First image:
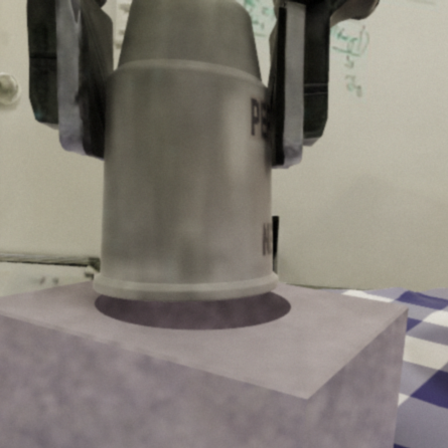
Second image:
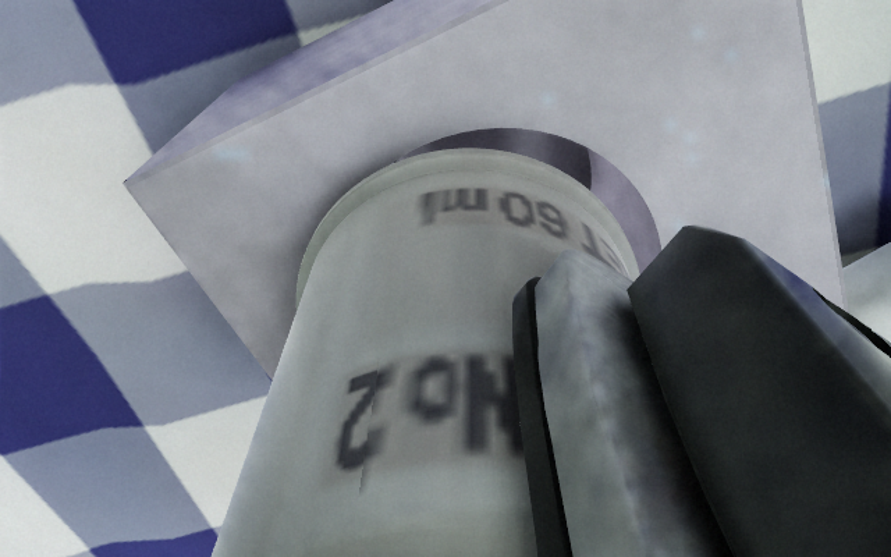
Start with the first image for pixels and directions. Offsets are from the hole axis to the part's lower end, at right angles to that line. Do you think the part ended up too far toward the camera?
No

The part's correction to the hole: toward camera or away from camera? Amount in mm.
Toward camera, 3.5 mm.

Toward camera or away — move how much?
3.5 mm toward the camera.

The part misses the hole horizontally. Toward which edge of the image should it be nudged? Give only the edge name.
right

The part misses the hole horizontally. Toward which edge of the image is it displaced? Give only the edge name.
left

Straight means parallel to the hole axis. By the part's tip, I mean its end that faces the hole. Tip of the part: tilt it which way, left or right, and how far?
2° to the left

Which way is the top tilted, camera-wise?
Away from the camera.
